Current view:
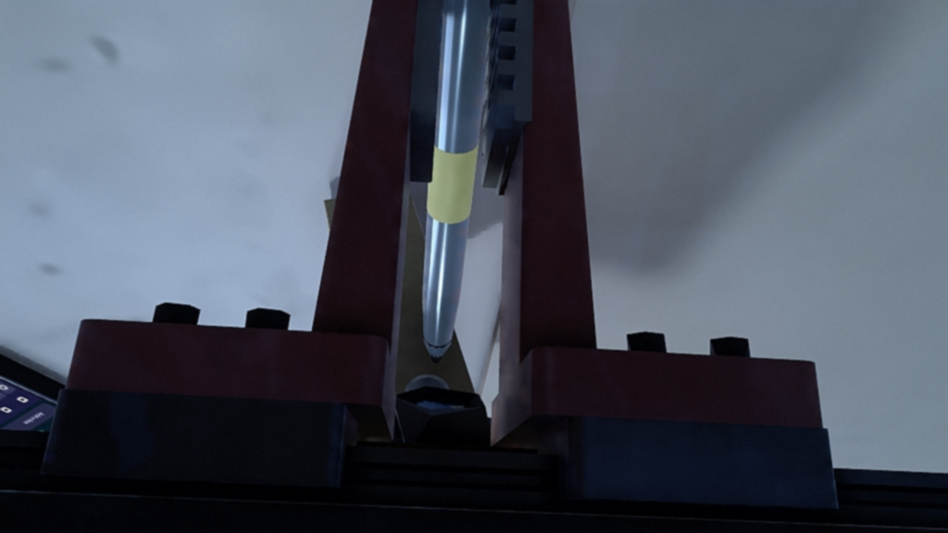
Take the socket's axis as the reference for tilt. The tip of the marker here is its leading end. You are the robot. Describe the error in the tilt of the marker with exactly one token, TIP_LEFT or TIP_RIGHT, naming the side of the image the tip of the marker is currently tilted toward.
TIP_LEFT
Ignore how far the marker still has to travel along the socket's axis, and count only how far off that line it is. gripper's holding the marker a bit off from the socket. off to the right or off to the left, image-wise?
to the right
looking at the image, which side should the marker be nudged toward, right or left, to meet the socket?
left
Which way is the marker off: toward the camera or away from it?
Away from the camera, 7.9 mm.
